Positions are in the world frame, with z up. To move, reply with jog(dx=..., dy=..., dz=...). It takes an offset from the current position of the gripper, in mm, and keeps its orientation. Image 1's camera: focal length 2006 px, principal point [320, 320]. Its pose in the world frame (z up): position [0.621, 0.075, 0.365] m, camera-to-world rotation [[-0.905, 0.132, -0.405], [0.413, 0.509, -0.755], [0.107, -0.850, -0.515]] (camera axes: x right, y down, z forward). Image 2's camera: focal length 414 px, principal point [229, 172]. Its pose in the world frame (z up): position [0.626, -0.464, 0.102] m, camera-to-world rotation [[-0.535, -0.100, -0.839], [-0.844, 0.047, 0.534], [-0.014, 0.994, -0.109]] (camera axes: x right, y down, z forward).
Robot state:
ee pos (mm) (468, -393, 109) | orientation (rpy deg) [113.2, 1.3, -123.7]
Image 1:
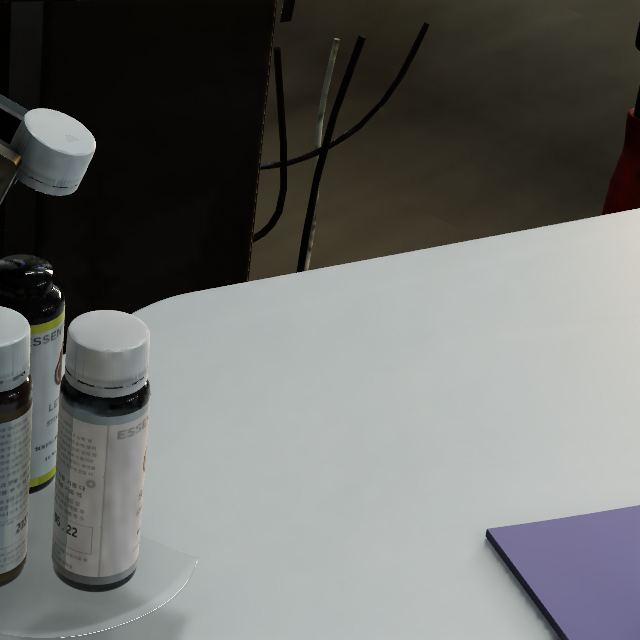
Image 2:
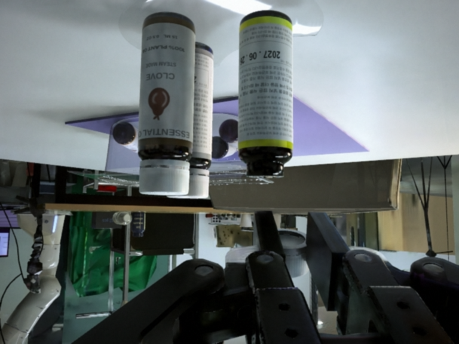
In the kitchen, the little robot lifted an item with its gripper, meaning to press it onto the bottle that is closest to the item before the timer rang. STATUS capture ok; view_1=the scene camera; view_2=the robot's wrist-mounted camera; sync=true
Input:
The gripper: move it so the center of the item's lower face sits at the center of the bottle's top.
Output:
jog(dx=6, dy=7, dz=-26)
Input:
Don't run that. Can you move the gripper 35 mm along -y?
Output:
jog(dx=0, dy=-35, dz=0)
